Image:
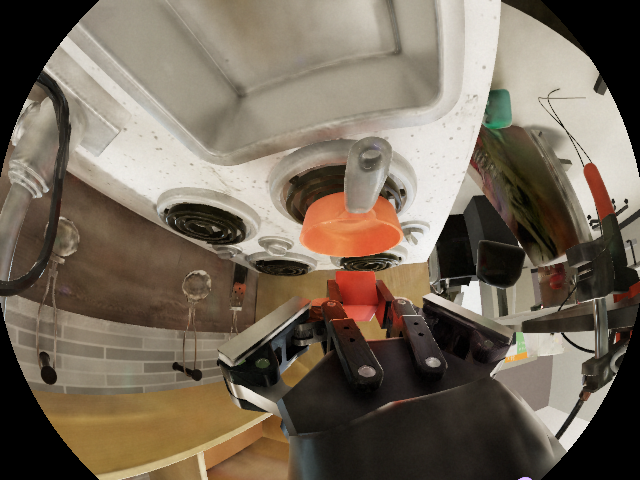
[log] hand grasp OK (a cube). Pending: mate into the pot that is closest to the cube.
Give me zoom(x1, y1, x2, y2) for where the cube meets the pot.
zoom(260, 170, 460, 370)
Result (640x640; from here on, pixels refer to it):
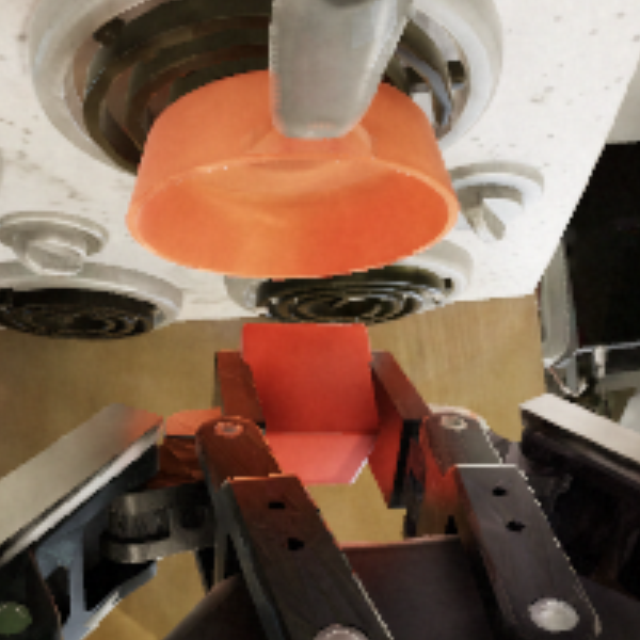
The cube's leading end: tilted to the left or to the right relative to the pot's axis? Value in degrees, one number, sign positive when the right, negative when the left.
-4
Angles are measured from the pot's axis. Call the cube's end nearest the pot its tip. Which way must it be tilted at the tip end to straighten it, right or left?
right
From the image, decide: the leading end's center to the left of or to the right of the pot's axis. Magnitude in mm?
0.2 mm left
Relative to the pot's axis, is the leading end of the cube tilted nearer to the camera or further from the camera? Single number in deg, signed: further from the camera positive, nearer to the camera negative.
22
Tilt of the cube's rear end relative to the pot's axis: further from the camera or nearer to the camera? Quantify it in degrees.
22° nearer
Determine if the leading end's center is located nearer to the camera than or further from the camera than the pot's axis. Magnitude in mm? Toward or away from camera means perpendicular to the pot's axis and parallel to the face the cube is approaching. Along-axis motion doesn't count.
Hard to tell from this view: probably between 5.0 mm nearer and 5.0 mm further. I'd look again from closer, or from another side.
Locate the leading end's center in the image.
(295, 355)
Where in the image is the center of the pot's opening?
(293, 229)
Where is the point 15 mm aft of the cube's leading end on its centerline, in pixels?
(300, 408)
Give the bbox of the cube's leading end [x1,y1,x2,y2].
[230, 320, 367, 385]
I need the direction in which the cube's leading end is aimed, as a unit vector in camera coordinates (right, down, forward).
[0.00, -0.73, 0.68]
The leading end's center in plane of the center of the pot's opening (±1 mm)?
No
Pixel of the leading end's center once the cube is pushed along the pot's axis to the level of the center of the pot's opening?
(292, 224)
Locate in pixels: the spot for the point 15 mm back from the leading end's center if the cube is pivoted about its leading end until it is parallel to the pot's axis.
(296, 415)
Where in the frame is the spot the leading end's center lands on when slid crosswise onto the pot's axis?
(296, 358)
